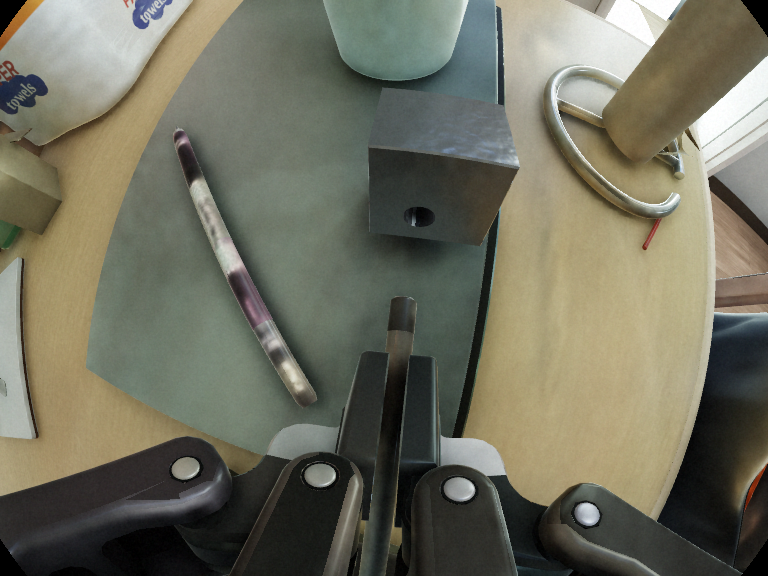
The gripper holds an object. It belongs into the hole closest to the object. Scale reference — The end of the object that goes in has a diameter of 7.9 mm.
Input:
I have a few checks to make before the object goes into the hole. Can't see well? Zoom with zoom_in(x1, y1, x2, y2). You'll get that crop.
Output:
zoom_in(240, 100, 550, 410)
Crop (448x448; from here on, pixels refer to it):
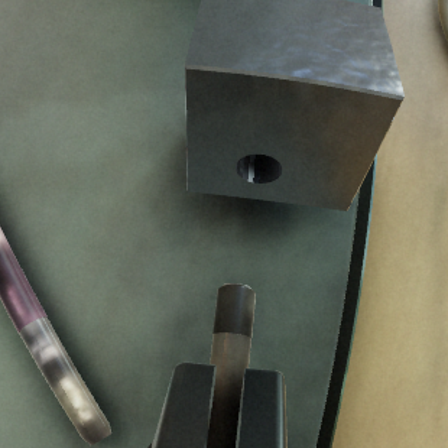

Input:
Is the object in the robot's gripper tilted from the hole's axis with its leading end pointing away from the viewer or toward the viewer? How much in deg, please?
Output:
6.8 degrees toward

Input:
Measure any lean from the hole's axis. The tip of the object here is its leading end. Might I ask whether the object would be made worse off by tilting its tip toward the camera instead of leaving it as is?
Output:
Yes

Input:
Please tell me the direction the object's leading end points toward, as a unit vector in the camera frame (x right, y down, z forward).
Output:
[0.11, -0.94, 0.32]

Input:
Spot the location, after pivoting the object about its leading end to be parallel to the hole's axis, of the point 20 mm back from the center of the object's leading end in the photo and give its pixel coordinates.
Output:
(227, 383)

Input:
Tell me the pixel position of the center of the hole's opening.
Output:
(258, 169)

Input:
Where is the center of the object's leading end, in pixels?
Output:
(236, 287)

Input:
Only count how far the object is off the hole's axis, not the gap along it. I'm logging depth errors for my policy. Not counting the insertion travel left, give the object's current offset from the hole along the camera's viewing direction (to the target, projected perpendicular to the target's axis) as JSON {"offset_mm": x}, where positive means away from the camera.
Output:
{"offset_mm": 4}

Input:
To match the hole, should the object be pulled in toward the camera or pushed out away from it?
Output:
Pulled in

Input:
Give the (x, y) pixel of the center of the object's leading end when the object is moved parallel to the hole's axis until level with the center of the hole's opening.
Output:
(246, 179)

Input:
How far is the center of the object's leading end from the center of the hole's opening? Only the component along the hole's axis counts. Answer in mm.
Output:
28 mm

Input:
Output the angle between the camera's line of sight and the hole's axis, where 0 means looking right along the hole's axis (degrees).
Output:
51.4

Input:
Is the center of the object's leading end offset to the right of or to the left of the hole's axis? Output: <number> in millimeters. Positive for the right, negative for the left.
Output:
-3

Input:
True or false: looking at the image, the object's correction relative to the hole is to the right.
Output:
True

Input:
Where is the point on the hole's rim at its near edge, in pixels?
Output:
(260, 154)
